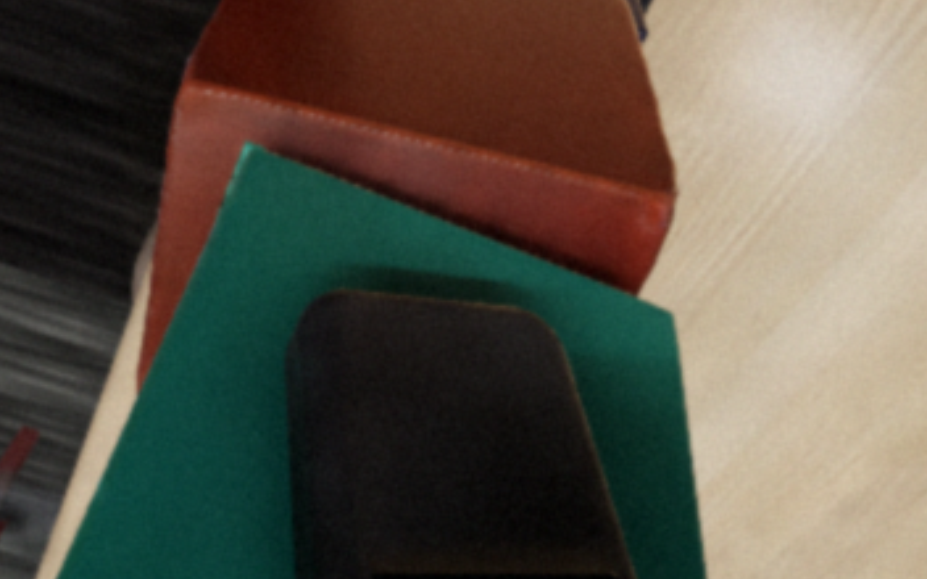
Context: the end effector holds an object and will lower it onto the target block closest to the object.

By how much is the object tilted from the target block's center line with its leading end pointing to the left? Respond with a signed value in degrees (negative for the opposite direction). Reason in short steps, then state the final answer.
Leading end at (381, 360)
10 mm back along its center line: (364, 441)
If it were straight, that would be at (371, 438)
The difference has a component of 6.8 px to the left
At about 10.14 px/mm, that's 6.8 / 10.14 = 0.7 mm
Its back end leans asin(0.7 / 10) = 4° that way, so its leading end points to the right
Answer: -4
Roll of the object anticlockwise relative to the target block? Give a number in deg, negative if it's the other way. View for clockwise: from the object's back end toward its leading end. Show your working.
Across its leading end, its midline runs from (180, 286) to (571, 429)
Matched to the target block, that would run from (176, 304) to (582, 414)
So it's rolled about 8° clockwise
Answer: -8
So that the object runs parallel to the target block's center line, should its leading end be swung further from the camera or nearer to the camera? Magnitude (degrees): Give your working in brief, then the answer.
Leading end at (381, 360)
10 mm back along its center line: (364, 441)
If it were straight, that would be at (371, 438)
The difference has a component of 4.1 px further from the camera
At about 6.52 px/mm, that's 4.1 / 6.52 = 0.6 mm
Its back end leans asin(0.6 / 10) = 3° that way, so its leading end points nearer to the camera
Answer: Further, 3°
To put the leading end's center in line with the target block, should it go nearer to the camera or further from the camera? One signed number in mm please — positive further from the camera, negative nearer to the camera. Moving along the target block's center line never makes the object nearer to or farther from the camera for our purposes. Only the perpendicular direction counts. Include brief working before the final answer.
Leading end at (381, 360), target block at (379, 323)
Gap along the axis ≈ 2.8 mm
Pushed straight on, it lands at (383, 340)
Its miss has a component of 16.4 px further from the camera
Scale that way ≈ 6.46 px/mm
Offset = 16.4 / 6.46 = 2.5 mm
Answer: -2.5
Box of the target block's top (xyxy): [127, 76, 693, 504]
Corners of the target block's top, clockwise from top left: (171, 76), (693, 204), (531, 504), (127, 419)
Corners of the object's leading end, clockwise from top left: (235, 134), (679, 307), (488, 524), (139, 402)
